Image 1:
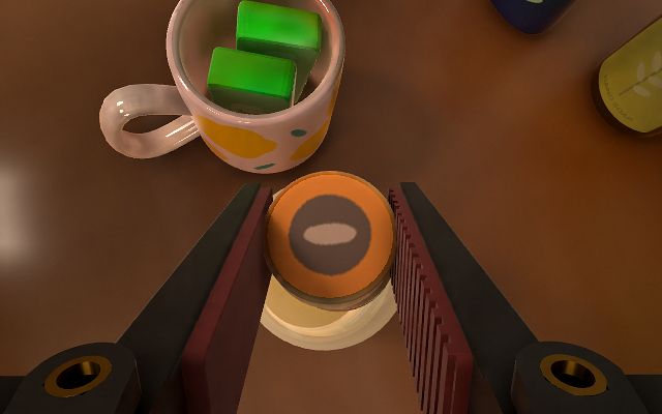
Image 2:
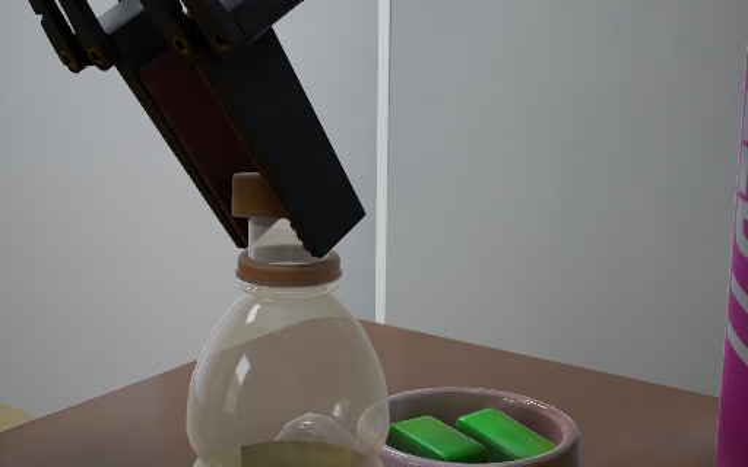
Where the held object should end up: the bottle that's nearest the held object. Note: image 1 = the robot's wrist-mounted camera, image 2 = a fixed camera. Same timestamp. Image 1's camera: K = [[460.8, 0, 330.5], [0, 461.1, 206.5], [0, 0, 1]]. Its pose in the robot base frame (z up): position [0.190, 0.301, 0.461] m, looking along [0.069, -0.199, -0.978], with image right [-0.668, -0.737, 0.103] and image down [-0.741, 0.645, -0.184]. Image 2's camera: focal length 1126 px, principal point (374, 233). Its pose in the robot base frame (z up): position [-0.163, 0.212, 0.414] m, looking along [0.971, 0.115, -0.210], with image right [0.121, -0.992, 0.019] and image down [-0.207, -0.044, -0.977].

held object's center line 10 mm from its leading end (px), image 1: (330, 237)
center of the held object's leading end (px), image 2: (281, 215)
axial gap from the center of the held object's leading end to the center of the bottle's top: 12.3 mm
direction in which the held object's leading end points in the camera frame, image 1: [0.01, 0.27, 0.96]
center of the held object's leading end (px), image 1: (330, 245)
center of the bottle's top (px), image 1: (340, 250)
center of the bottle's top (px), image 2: (289, 254)
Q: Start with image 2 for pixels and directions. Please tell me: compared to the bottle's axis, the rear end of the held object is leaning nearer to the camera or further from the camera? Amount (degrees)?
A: 8 degrees further
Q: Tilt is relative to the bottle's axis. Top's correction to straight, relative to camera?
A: 8° toward the camera.
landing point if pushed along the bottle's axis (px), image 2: (281, 252)
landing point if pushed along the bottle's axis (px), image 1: (326, 249)
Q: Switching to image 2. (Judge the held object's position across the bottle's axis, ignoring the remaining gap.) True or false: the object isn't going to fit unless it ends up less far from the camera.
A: True
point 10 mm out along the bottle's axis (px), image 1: (345, 246)
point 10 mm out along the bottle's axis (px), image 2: (289, 224)
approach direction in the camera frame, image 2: [-0.02, 0.98, 0.21]
